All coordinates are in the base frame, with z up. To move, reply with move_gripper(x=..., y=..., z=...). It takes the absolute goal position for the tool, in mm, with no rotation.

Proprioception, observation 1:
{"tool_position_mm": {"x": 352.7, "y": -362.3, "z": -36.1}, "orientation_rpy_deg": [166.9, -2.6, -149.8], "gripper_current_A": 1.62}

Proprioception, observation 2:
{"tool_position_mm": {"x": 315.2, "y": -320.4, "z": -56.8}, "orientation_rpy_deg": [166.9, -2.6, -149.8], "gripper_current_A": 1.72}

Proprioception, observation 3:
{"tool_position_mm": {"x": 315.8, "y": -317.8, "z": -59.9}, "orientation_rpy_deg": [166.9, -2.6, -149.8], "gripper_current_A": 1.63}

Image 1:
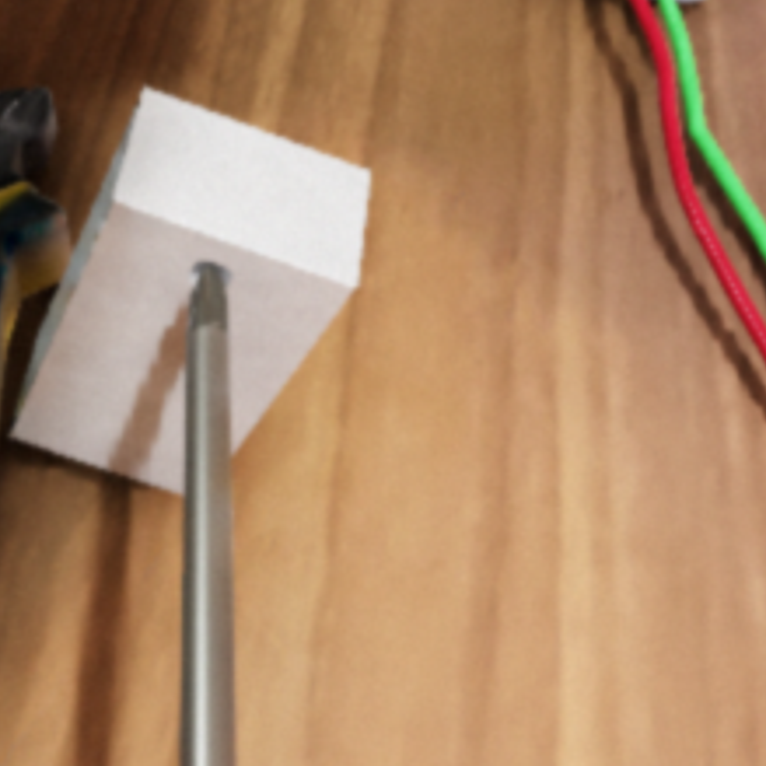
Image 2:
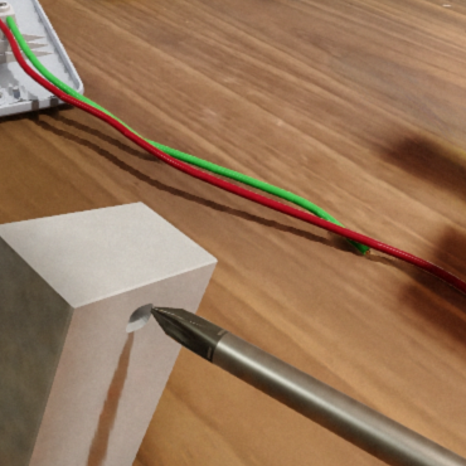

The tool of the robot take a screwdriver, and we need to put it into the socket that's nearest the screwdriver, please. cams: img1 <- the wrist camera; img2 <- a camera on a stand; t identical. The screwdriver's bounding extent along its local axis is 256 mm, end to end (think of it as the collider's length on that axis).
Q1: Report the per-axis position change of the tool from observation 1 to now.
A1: {"x": -36.9, "y": 44.5, "z": -23.8}

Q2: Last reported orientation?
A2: [166.9, -2.6, -149.8]

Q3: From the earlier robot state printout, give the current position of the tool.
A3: {"x": 315.8, "y": -317.8, "z": -59.9}

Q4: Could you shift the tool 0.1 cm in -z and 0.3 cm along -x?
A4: move_gripper(x=312.8, y=-317.8, z=-60.9)
